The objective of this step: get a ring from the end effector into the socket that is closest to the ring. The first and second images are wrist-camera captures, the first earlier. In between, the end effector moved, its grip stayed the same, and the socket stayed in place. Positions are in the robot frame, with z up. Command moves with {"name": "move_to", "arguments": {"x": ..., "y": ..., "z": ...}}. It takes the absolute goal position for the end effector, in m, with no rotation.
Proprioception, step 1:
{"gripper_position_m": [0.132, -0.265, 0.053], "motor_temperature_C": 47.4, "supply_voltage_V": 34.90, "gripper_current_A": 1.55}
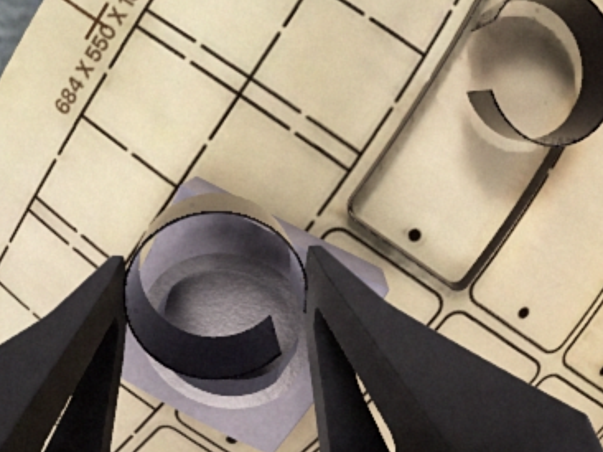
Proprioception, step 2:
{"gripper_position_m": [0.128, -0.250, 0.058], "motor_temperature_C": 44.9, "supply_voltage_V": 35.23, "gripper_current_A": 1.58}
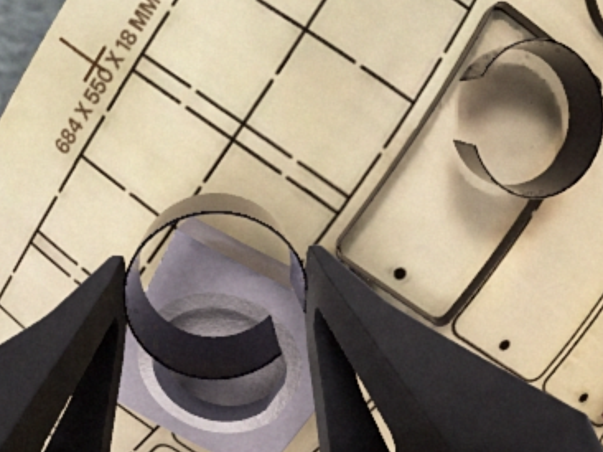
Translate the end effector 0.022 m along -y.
{"name": "move_to", "arguments": {"x": 0.128, "y": -0.272, "z": 0.058}}
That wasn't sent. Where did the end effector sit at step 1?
[0.132, -0.265, 0.053]
